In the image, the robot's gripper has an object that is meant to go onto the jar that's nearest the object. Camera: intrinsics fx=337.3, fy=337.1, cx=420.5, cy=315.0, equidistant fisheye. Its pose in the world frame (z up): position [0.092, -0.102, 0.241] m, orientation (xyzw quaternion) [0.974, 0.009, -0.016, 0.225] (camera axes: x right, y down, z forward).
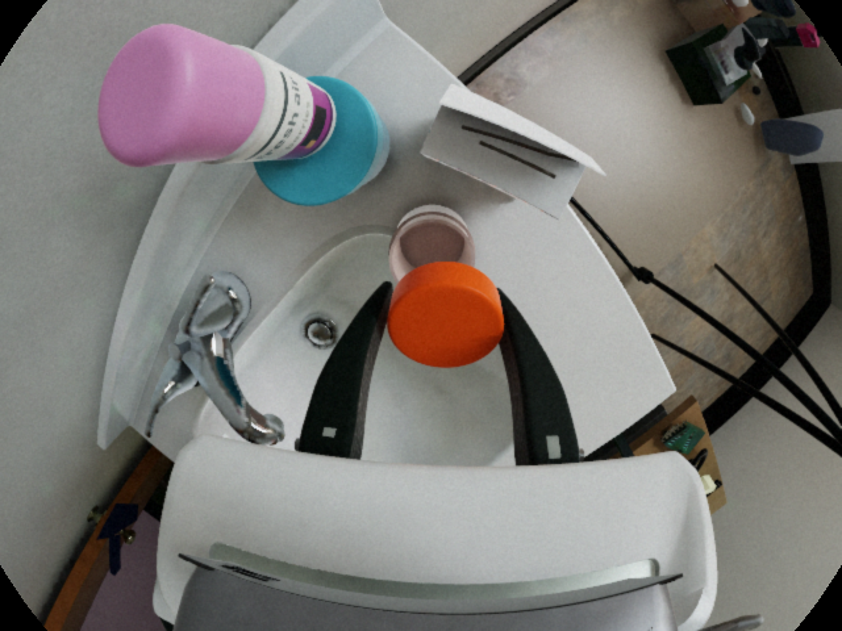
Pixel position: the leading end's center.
[445, 307]
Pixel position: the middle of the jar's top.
[431, 261]
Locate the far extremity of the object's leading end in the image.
[446, 344]
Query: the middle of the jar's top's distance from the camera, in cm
19.7 cm
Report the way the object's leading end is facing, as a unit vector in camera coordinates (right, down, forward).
[0.06, -0.66, 0.74]
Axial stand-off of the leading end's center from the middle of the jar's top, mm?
Hard to tell from this far: probably 32 to 53 mm. A closer look would help.
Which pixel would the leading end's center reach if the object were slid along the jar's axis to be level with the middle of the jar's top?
[443, 283]
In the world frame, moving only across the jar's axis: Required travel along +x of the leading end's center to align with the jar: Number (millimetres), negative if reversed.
-7
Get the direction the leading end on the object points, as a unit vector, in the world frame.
[0.03, 0.27, -0.96]
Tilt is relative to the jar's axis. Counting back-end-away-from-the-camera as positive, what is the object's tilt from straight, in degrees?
16 degrees
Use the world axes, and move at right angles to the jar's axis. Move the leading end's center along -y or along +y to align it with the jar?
+y
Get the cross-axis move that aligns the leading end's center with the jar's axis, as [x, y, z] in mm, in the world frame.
[-7.4, 13.4, 0.0]
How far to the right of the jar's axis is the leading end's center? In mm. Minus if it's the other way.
6
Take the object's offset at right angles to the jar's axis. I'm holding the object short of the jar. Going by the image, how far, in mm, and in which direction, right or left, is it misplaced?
6 mm, right
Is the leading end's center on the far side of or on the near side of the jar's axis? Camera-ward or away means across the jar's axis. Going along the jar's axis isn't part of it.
far side
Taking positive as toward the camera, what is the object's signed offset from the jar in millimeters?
-14 mm
